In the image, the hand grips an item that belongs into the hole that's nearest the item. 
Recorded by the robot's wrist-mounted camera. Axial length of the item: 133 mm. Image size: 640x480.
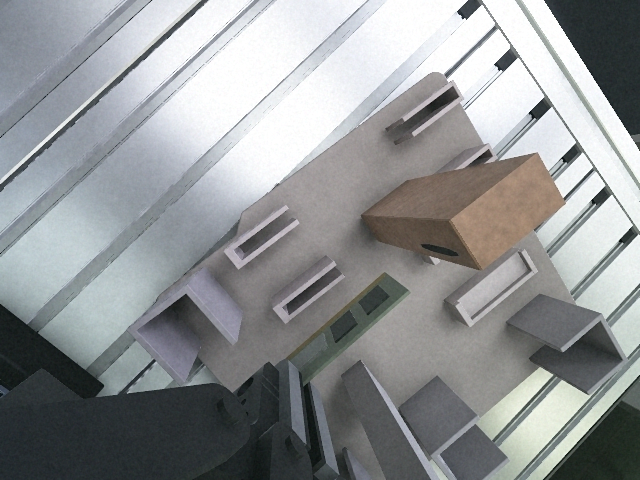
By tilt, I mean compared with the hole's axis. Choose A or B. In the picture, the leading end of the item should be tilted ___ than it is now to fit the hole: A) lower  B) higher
A

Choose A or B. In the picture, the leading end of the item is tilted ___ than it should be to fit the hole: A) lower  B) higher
B

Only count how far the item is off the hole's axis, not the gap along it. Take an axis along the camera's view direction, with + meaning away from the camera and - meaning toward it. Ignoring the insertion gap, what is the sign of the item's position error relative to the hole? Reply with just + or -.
-

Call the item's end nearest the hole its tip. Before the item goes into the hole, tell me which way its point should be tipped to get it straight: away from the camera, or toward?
Away

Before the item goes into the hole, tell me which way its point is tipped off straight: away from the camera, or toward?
Toward
